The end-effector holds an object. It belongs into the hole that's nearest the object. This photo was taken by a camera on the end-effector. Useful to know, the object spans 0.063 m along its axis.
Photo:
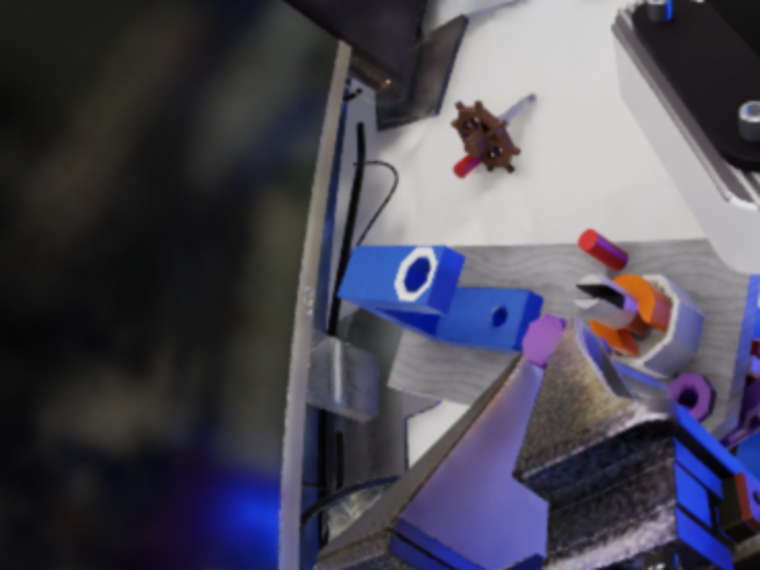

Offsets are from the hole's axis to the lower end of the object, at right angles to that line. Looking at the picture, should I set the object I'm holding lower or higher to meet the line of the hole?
higher
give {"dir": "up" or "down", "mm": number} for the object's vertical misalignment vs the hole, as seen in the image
{"dir": "down", "mm": 1.4}
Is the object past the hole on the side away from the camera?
No
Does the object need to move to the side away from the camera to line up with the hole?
Yes
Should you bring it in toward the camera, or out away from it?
Out away from it
